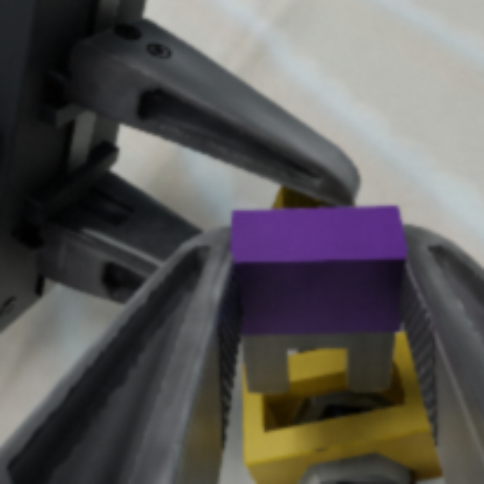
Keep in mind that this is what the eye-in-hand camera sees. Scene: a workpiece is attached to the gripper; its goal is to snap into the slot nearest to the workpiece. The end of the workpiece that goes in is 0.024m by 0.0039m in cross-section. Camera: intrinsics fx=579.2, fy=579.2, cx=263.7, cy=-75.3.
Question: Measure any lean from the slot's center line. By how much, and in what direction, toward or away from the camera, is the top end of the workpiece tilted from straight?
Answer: 5.0° toward the camera
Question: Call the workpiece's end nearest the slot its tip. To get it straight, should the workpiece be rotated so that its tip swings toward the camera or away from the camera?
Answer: Toward the camera
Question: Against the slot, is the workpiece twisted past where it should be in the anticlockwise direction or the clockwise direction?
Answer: clockwise
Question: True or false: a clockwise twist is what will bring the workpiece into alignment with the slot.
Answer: False
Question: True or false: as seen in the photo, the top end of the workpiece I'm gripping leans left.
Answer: False
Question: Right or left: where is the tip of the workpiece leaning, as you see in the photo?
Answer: left
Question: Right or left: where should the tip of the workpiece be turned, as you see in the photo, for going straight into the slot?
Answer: right
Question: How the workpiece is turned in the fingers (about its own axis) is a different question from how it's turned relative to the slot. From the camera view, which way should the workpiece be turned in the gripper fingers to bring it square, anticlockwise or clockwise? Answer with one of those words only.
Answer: clockwise
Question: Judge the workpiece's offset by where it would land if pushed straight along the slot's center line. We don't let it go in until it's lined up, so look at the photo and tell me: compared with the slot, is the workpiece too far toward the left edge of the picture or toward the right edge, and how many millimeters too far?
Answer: Toward the left edge, 1.6 mm
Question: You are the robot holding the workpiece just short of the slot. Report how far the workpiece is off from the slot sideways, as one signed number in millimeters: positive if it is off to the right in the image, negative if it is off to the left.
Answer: -1.6 mm
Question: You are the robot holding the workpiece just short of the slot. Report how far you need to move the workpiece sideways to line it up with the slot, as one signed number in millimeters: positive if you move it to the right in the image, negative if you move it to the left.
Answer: +1.6 mm
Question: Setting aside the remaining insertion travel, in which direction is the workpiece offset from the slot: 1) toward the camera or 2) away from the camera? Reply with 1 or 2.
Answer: 2
